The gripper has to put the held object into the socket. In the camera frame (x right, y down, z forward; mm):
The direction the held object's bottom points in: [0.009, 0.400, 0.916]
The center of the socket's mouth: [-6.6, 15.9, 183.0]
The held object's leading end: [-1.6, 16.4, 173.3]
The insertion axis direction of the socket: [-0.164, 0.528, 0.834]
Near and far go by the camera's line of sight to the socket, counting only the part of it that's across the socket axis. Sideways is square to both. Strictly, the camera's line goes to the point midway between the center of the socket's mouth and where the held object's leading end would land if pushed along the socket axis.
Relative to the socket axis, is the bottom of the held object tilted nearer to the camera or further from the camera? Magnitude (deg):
Further, 11°

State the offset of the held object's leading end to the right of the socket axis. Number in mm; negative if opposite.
5.0

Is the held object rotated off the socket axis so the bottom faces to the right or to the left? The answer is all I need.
Right

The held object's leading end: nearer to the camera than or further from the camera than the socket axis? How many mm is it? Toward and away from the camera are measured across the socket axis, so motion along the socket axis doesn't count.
Nearer, 4.4 mm
